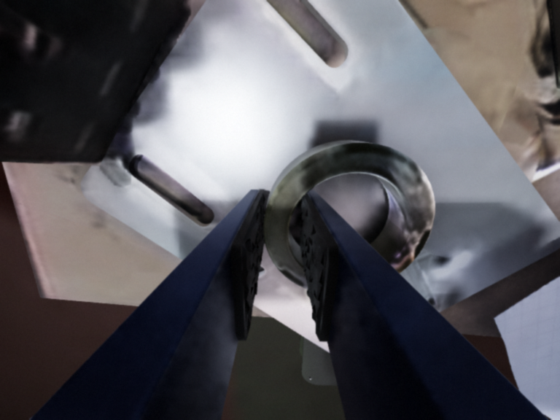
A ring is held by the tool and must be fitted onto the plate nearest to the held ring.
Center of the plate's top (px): (327, 210)
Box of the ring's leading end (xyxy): [266, 140, 411, 273]
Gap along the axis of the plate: 5.3 mm
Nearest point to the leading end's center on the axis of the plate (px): (329, 213)
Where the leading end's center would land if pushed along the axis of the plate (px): (334, 213)
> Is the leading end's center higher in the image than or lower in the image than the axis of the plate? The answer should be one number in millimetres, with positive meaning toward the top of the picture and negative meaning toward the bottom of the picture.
-1.5
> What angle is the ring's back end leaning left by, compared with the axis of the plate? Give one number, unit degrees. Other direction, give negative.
0
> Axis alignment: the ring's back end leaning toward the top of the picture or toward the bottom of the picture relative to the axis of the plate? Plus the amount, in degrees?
Down, 6°
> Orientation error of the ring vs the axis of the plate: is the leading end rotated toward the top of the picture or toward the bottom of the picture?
Up
